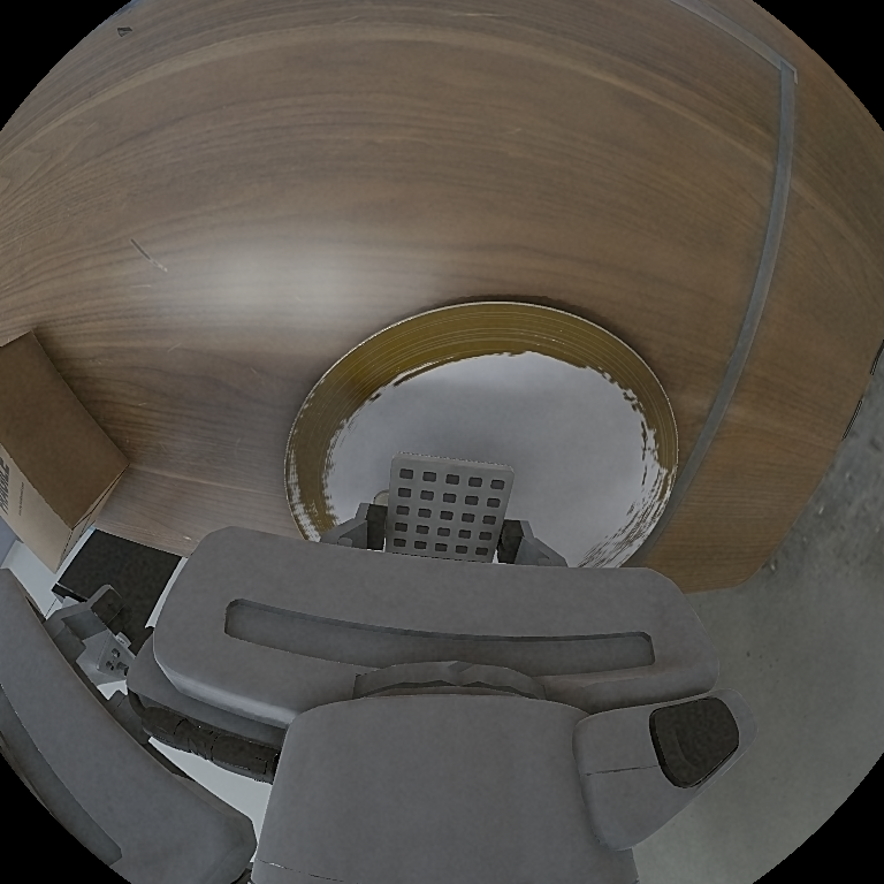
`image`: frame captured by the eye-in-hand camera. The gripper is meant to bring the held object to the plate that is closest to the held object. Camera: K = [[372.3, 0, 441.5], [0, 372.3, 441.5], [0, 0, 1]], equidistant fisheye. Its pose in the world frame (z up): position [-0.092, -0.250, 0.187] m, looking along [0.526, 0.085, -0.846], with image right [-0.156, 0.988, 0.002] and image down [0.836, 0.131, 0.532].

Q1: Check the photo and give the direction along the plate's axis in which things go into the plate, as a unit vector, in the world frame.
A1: [0.00, 0.00, -1.00]
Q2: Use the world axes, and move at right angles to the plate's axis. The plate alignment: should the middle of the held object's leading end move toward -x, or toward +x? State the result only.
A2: +x
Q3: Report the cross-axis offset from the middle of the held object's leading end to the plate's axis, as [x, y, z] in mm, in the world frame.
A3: [17.6, 32.8, 0.0]
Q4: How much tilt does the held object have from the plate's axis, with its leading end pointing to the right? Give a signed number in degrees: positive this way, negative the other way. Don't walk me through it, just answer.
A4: -1
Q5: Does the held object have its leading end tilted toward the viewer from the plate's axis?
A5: no
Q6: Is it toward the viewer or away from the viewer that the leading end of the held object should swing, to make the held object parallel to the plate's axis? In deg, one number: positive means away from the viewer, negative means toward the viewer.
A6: -10
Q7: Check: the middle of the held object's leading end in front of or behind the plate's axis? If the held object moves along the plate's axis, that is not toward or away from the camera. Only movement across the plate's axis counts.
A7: in front
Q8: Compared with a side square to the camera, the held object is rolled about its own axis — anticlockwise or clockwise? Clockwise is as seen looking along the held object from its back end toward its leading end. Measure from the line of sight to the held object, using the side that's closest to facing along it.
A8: clockwise
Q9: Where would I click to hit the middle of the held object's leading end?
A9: (442,526)
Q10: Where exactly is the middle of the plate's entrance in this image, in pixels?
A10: (489,514)
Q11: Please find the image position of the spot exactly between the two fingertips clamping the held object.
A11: (443,522)
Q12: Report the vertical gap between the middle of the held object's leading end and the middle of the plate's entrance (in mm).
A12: 32.2 mm
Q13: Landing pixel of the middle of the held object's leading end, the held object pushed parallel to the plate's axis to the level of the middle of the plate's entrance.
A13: (442,487)
